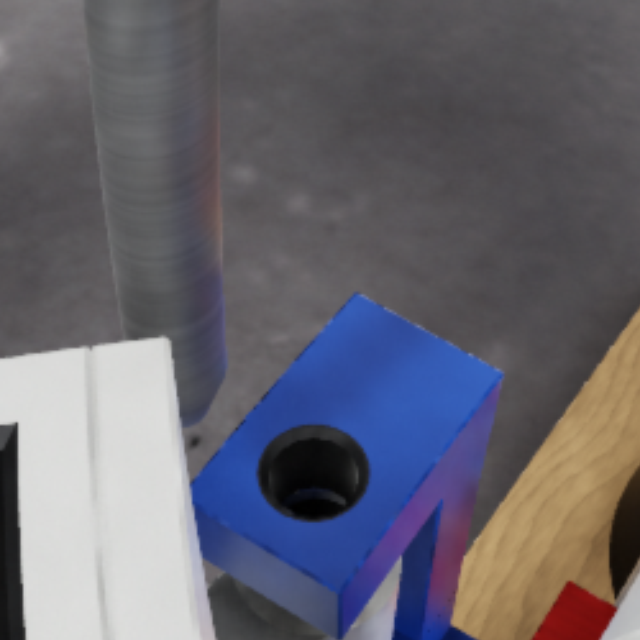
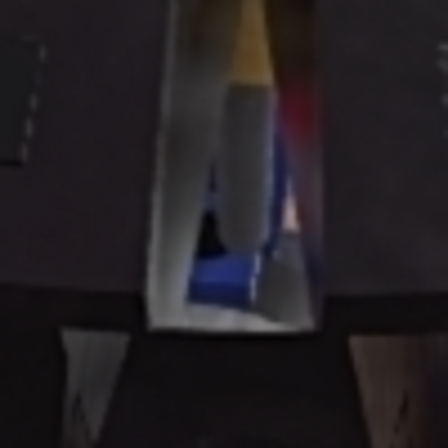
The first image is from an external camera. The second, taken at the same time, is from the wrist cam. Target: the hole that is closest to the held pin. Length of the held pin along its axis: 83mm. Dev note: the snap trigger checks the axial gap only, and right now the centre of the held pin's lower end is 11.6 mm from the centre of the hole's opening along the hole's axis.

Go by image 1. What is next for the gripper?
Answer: Shift the held pin 10 mm to the right and 1 mm away from the viewer. Then guide it straight in.
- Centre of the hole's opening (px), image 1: [313, 472]
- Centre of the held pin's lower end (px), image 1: [182, 406]
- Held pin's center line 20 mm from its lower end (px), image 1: [164, 219]
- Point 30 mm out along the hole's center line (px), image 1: [320, 218]
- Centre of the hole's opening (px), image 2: [206, 235]
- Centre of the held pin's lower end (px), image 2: [243, 247]
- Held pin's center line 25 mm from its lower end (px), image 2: [244, 157]
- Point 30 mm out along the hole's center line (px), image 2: [201, 134]
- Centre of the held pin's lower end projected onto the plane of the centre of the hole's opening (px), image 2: [243, 281]
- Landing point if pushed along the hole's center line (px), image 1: [194, 488]

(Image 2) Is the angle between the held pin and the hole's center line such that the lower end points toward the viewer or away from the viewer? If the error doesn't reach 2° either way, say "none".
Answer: none
